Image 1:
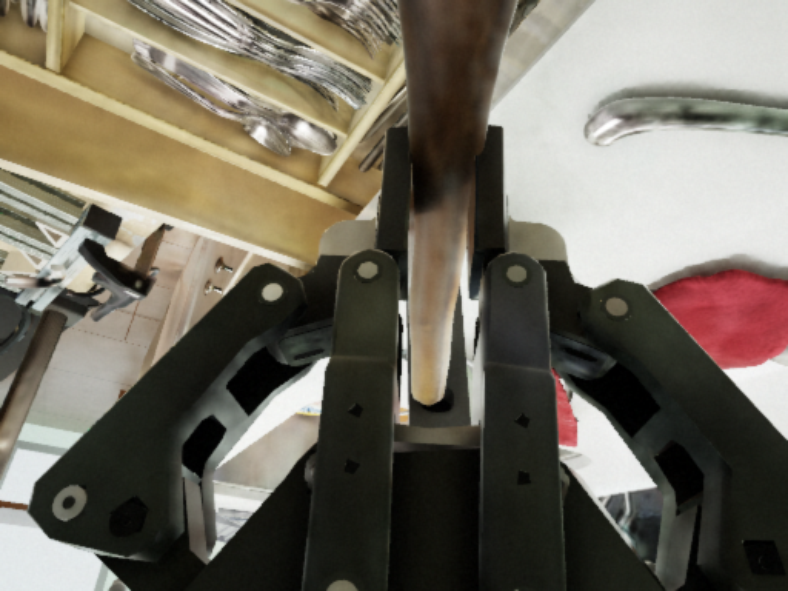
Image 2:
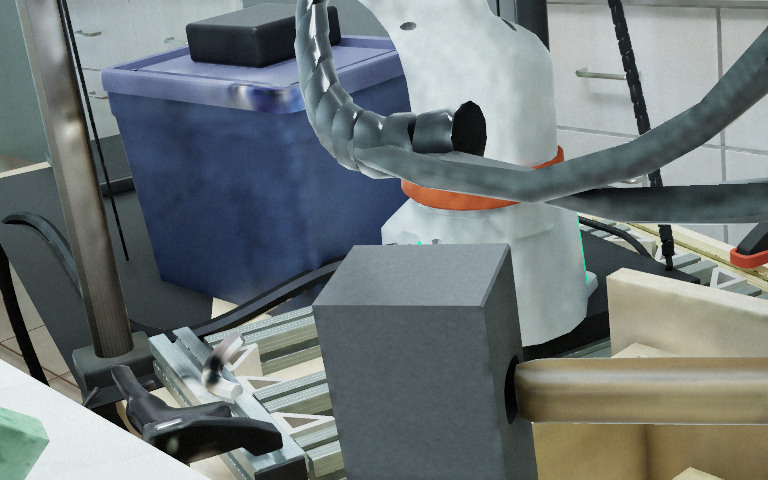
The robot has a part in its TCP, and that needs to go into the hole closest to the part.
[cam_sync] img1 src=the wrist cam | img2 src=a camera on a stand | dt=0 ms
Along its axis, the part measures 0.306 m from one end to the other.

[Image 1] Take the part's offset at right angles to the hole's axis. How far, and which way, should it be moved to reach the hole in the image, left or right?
4.7 mm right
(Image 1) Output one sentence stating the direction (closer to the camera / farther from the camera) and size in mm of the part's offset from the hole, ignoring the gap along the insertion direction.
The part is 2.6 mm farther from the camera.
